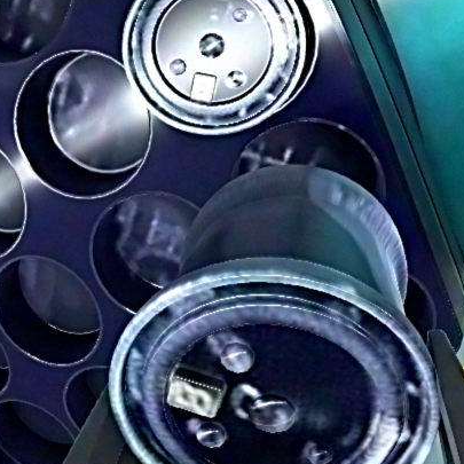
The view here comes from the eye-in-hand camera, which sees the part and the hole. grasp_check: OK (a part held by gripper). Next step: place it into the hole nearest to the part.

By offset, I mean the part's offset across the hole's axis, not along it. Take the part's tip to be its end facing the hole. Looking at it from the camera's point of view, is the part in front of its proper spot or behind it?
front
